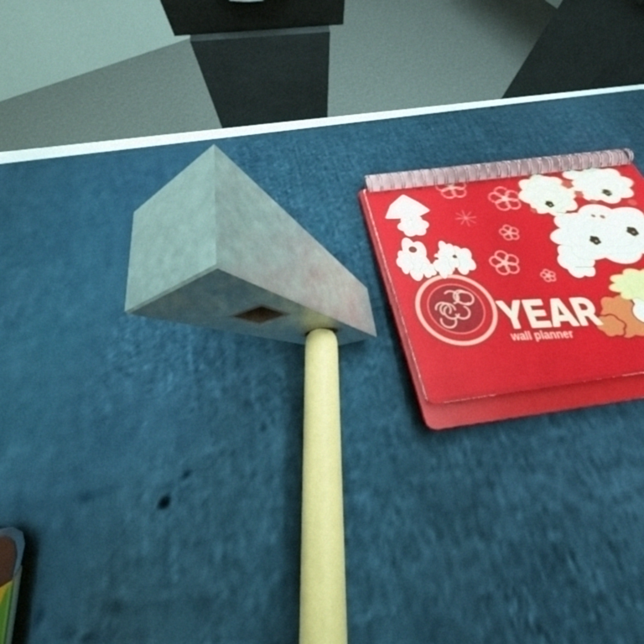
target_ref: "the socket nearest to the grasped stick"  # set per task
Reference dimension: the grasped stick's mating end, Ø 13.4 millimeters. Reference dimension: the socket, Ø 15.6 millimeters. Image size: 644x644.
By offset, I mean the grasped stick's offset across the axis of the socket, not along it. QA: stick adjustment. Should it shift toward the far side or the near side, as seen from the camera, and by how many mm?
Far side, 6.0 mm

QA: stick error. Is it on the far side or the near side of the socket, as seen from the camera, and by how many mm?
Near side, 6.0 mm

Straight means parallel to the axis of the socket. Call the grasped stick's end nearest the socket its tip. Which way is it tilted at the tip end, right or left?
right

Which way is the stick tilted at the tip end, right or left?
Right
